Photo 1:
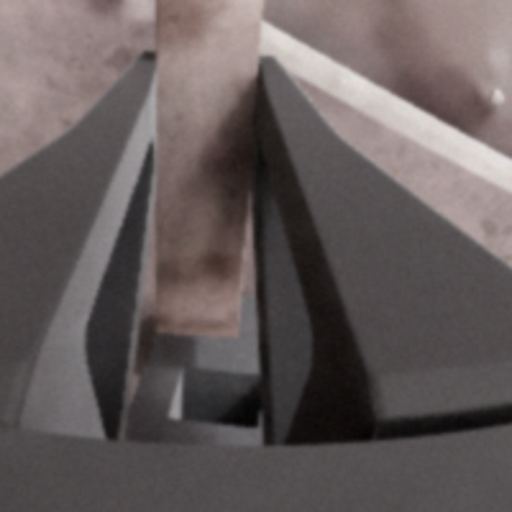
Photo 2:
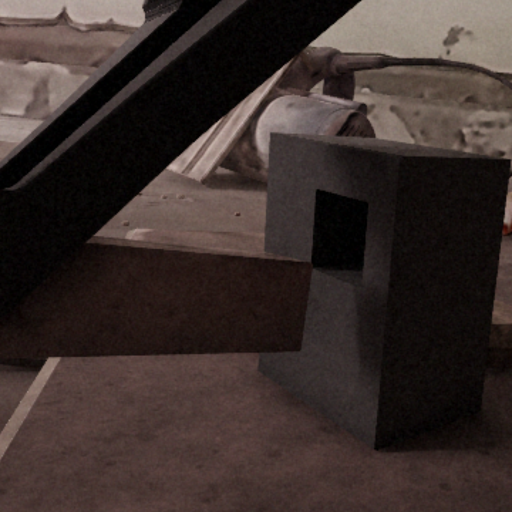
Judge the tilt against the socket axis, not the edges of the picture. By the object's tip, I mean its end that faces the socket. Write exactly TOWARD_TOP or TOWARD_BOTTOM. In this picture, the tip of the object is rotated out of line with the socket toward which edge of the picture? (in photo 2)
TOWARD_BOTTOM

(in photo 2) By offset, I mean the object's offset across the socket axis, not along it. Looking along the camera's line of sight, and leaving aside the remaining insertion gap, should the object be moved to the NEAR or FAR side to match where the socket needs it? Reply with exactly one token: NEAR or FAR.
FAR

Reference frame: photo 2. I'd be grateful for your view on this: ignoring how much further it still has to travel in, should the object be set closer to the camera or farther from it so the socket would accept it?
farther

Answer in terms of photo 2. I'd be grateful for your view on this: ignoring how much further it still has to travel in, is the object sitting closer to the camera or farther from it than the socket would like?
closer

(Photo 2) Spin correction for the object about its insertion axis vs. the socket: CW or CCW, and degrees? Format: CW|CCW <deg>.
CW 6

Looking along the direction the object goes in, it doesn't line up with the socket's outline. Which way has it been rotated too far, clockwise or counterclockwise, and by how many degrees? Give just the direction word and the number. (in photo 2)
counterclockwise 6

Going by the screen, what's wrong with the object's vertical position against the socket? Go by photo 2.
It's low

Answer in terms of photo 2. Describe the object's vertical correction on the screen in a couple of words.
Move it up

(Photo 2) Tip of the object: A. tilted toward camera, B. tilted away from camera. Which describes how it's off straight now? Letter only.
B

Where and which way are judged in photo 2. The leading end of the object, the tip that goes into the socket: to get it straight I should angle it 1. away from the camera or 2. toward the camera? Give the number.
2

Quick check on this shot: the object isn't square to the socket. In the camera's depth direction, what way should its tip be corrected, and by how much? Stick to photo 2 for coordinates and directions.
Toward the camera, 2°
